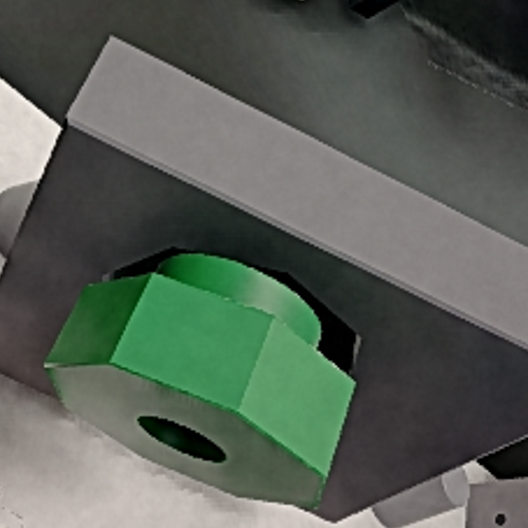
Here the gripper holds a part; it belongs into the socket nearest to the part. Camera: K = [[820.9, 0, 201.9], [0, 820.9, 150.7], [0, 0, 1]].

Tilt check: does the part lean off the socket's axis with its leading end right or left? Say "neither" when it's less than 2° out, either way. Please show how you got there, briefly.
Leading end at (237, 303)
20 mm back along its center line: (189, 420)
If it were straight, that would be at (204, 417)
The difference has a component of 13.7 px left
At about 6.91 px/mm, that's 13.7 / 6.91 = 2.0 mm
Its back end leans asin(2.0 / 20) = 6° that way, so its leading end points right
Final answer: Right

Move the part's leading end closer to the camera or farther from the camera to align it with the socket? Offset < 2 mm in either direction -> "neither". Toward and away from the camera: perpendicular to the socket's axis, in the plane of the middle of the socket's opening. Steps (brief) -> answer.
Leading end at (237, 303), socket at (226, 335)
Gap along the axis ≈ 4.4 mm
Pushed straight in, it lands at (243, 280)
Its miss has a component of 56.8 px closer to the camera
Scale that way ≈ 3.11 px/mm
Offset = 56.8 / 3.11 = 18.3 mm
Final answer: Farther

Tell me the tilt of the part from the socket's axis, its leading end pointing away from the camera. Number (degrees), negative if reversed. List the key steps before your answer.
Leading end at (237, 303)
20 mm back along its center line: (189, 420)
If it were straight, that would be at (204, 417)
The difference has a component of 8.6 px farther from the camera
At about 2.95 px/mm, that's 8.6 / 2.95 = 2.9 mm
Its back end leans asin(2.9 / 20) = 8° that way, so its leading end points closer to the camera
Final answer: -8

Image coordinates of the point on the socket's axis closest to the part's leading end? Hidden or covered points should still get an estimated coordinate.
(220, 356)

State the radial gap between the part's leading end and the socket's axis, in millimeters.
18.3

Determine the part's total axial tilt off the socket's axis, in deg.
10
